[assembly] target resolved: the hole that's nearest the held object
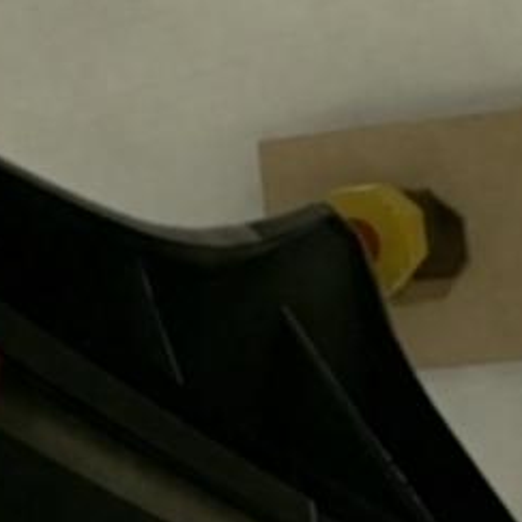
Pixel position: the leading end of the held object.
(400, 225)
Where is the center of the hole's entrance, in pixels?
(411, 247)
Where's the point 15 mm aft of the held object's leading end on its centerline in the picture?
(378, 235)
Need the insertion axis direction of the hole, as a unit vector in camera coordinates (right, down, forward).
[0.20, 0.00, 0.98]
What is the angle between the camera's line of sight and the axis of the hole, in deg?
9
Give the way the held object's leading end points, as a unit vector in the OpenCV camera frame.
[0.35, -0.07, 0.93]
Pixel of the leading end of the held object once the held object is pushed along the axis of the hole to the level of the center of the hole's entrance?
(403, 224)
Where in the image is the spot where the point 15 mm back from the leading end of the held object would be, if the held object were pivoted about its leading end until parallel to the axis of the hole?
(390, 230)
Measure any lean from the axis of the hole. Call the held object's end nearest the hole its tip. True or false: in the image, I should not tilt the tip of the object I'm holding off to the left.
False
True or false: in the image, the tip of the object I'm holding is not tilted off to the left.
True
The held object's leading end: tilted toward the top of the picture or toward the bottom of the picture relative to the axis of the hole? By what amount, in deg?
4° up
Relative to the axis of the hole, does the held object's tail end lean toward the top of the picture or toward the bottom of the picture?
Down
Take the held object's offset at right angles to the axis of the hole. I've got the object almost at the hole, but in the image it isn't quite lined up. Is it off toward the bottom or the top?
top
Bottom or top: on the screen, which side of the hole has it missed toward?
top
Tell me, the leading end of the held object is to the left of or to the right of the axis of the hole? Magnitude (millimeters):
1.9 mm left
